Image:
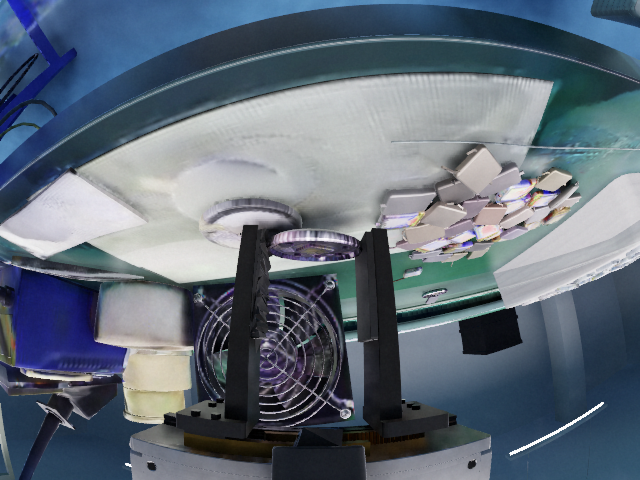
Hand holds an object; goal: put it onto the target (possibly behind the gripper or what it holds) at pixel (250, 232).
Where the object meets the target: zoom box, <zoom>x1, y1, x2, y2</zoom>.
<zoom>80, 20, 470, 410</zoom>
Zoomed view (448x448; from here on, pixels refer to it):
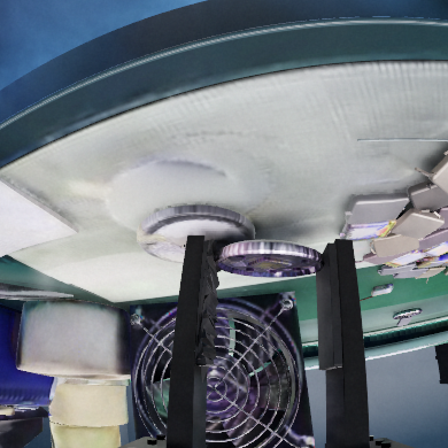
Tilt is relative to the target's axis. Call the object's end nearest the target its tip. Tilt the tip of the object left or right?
Left
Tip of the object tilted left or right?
Right
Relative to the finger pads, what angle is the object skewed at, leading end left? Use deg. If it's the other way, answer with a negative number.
-1
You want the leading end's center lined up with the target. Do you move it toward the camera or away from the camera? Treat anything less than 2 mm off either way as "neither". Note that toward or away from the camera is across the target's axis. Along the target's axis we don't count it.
away
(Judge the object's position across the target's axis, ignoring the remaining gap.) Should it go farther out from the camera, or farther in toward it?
Farther out from the camera, 4.3 mm.
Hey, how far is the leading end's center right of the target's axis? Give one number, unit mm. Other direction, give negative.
30.0
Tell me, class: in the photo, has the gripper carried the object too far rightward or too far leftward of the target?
It has carried it too far rightward.
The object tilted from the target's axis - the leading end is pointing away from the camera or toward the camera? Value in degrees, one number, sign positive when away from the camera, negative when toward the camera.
-8
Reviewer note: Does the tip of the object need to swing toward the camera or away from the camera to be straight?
The tip needs to swing 8° away from the camera.
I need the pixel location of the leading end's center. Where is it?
(269, 251)
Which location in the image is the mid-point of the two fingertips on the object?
(269, 254)
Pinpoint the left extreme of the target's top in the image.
(138, 247)
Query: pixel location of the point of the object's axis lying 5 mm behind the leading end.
(269, 263)
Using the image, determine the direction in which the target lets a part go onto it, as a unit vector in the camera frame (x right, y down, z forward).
[-0.11, -0.92, 0.38]
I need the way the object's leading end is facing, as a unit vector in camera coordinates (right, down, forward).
[0.02, -0.96, 0.26]
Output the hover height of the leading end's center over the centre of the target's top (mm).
7.6 mm
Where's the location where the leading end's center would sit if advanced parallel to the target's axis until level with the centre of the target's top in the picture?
(267, 234)
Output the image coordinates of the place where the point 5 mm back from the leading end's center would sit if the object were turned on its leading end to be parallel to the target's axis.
(270, 263)
